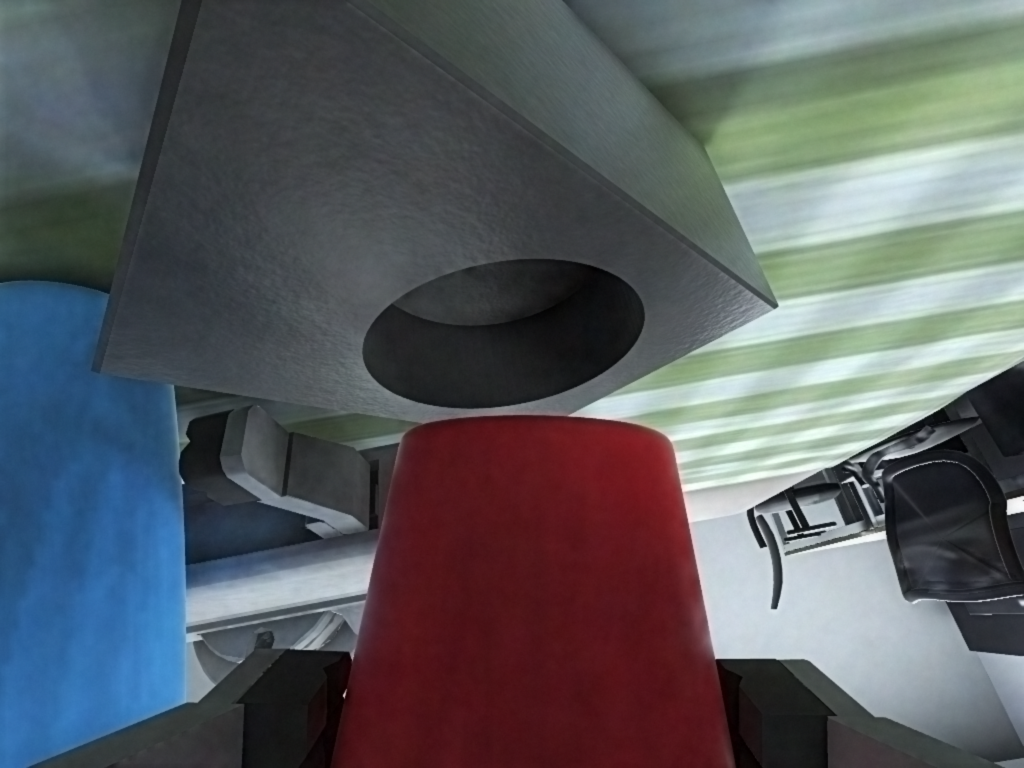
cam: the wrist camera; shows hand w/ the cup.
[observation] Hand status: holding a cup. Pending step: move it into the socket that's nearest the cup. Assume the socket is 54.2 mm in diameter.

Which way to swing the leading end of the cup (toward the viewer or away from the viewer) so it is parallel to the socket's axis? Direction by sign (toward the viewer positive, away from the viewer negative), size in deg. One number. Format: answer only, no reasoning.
-10
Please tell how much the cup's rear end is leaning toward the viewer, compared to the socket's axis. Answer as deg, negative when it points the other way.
-10
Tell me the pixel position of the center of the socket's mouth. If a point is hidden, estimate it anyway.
(506, 351)
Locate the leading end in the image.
(534, 438)
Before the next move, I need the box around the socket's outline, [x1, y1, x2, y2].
[363, 258, 643, 408]
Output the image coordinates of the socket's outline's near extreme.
(488, 263)
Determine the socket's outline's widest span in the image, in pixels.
285 px
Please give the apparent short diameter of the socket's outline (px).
144 px
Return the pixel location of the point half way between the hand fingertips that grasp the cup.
(529, 693)
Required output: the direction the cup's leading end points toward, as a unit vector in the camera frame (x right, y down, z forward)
[0.02, -0.97, 0.26]
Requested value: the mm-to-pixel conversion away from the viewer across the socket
2.5
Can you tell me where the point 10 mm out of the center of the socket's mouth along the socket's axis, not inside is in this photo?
(514, 397)
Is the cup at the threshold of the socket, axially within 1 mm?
no
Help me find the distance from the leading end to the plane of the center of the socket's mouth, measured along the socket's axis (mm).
18.4 mm
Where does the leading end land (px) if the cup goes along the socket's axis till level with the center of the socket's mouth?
(518, 350)
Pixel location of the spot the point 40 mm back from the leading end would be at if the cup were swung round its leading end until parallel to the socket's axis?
(581, 696)
